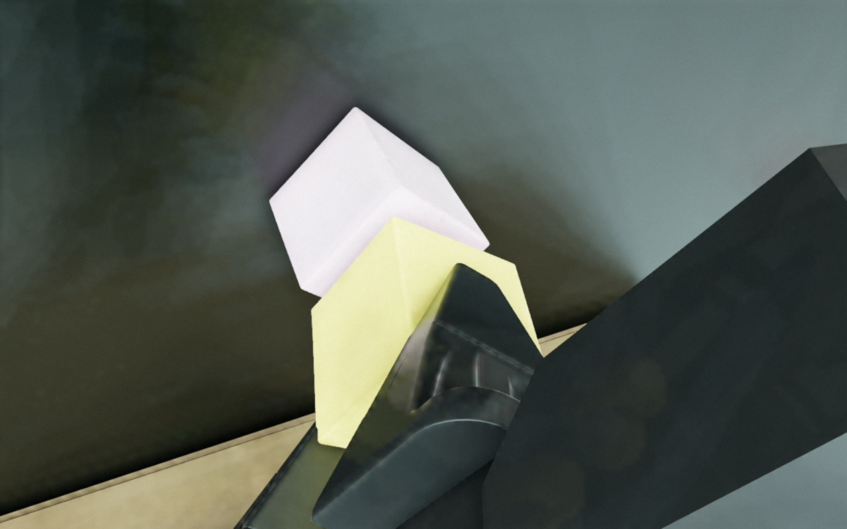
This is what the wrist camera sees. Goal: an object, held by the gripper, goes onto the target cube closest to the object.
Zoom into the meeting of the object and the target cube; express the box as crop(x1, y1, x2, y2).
crop(190, 70, 510, 390)
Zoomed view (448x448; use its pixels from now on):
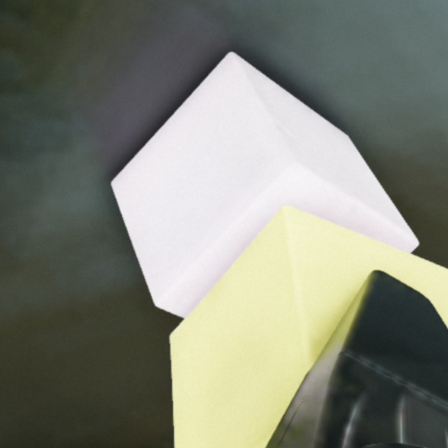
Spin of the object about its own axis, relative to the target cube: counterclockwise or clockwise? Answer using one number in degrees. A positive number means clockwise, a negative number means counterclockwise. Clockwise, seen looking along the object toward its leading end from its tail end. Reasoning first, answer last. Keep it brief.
Across its leading end, its midline runs from [221, 269] to [390, 330]
Matched to the target cube, that would run from [236, 255] to [375, 341]
So it's rolled about 13° counterclockwise
Answer: -13
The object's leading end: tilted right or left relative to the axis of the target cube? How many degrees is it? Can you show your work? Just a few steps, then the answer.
Leading end at [310, 301]
10 mm back along its center line: [318, 349]
If it were straight, that would be at [332, 344]
The difference has a component of 14.7 px left
At about 6.3 px/mm, that's 14.7 / 6.3 = 2.3 mm
Its tail end leans asin(2.3 / 10) = 13° that way, so its leading end points right
Answer: Right, 13°
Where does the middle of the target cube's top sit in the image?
[293, 274]
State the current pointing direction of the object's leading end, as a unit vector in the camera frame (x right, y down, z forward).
[-0.14, -0.74, 0.66]
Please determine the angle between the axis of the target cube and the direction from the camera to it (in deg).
48°
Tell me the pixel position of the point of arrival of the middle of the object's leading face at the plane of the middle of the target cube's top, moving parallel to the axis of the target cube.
[292, 266]
